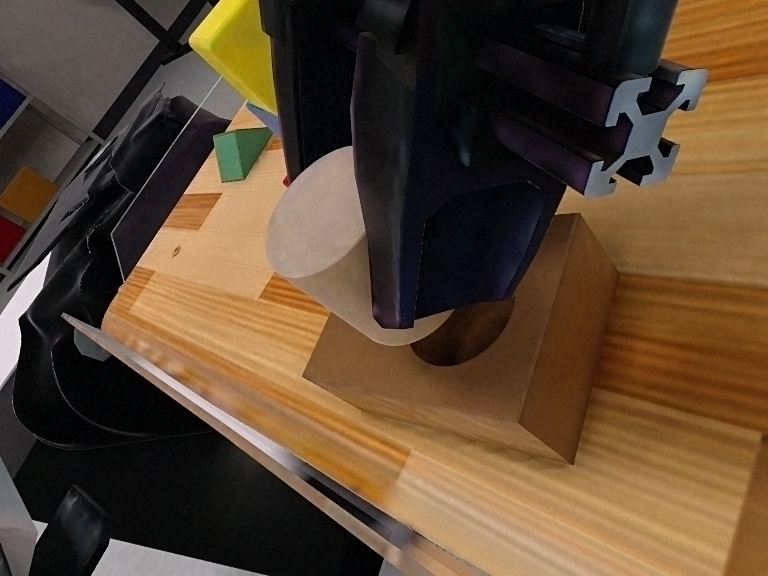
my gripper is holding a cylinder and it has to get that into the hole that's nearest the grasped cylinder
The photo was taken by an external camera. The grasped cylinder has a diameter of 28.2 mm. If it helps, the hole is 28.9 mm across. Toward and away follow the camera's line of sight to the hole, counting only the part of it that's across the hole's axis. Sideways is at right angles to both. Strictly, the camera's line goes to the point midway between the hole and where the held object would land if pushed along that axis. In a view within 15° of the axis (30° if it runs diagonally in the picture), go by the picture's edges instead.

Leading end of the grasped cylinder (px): (409,286)
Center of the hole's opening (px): (457,308)
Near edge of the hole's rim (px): (494,341)
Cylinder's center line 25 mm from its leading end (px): (338,222)
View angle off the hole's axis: 45°
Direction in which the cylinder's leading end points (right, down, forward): [0.56, 0.46, 0.69]
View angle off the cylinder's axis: 45°
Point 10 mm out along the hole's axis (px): (434,287)
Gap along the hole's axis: 15.0 mm
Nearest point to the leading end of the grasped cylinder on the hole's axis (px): (421,275)

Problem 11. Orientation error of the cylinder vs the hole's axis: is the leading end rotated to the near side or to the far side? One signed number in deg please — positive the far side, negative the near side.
+5

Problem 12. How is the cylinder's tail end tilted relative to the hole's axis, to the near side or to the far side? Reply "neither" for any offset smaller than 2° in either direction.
Near side

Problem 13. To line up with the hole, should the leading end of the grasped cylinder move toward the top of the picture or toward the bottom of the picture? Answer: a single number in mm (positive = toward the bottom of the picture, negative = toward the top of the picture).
-3.3

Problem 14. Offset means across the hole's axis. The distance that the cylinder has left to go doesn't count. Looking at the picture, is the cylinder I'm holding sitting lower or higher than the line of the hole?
lower

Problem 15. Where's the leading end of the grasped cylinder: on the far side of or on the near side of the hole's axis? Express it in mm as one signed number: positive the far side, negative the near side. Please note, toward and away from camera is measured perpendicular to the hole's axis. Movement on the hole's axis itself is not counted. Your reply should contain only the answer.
+0.5

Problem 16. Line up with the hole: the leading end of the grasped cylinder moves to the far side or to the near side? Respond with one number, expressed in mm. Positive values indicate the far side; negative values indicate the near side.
-0.5
